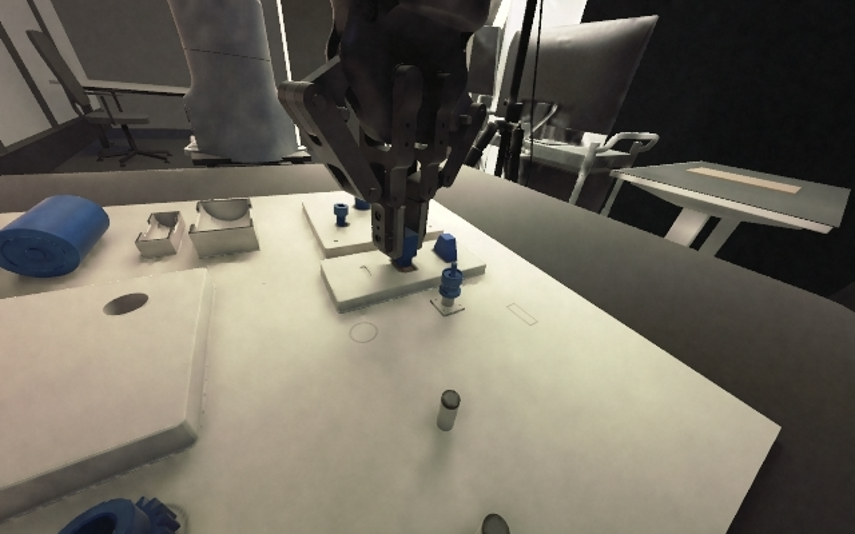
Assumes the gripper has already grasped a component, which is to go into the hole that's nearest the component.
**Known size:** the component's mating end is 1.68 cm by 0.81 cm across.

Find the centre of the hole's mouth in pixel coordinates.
[402, 263]

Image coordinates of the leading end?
[400, 262]

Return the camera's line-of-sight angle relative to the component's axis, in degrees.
59 degrees

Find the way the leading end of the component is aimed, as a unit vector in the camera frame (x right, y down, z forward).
[-0.09, 0.85, 0.53]

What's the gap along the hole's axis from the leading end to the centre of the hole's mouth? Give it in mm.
0.7 mm

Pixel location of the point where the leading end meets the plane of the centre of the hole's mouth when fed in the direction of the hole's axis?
[400, 262]

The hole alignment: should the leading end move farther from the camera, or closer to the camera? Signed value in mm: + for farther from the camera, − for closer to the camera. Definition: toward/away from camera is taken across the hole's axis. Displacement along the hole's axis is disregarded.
-1.1

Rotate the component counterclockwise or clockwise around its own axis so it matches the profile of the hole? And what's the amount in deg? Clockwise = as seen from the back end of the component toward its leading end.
clockwise, 10 degrees
